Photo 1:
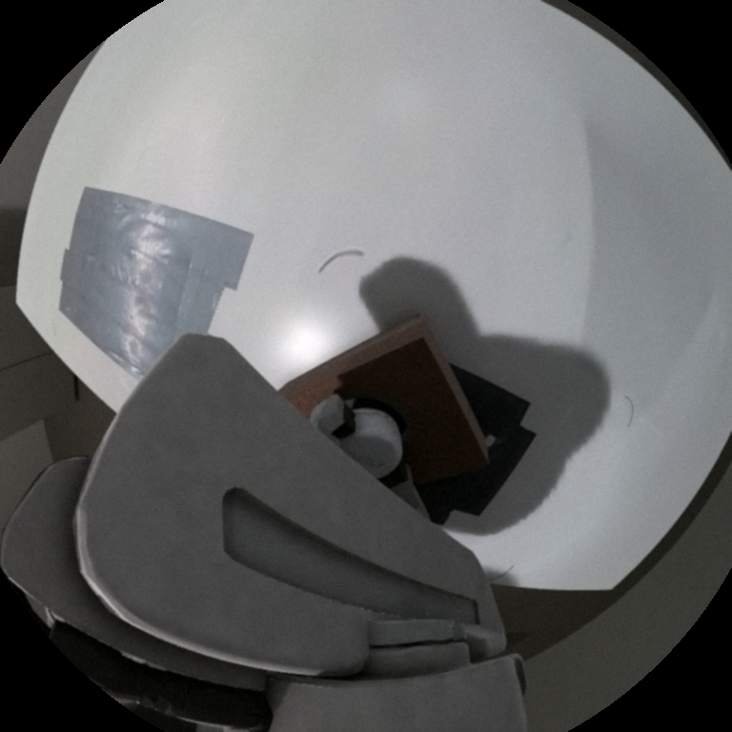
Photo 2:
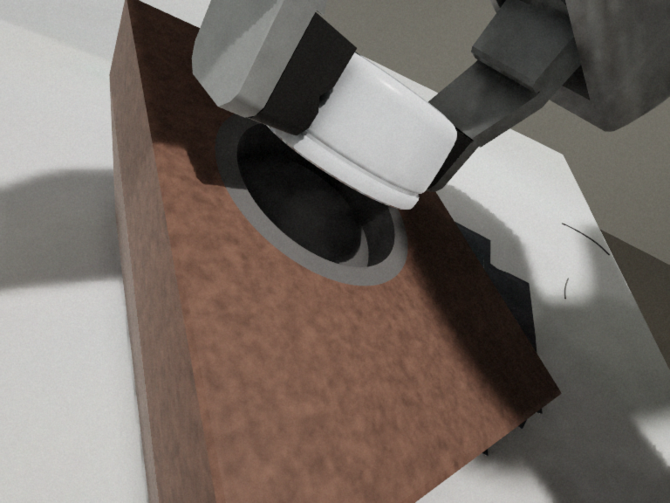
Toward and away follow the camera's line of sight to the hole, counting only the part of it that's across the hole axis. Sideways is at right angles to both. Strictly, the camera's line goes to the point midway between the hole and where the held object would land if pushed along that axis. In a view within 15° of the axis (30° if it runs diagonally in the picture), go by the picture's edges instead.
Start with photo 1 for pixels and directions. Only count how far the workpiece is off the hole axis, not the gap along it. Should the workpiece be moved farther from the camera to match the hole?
Yes

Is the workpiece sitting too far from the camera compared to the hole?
No

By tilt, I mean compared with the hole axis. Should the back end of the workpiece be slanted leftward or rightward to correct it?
It should be slanted leftward.

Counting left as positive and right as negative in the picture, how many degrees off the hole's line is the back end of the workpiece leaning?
-16°

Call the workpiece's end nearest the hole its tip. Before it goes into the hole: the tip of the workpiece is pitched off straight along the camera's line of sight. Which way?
Away from the lens

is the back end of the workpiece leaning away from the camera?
no

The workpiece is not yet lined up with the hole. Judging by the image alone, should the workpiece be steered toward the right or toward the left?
Toward the right
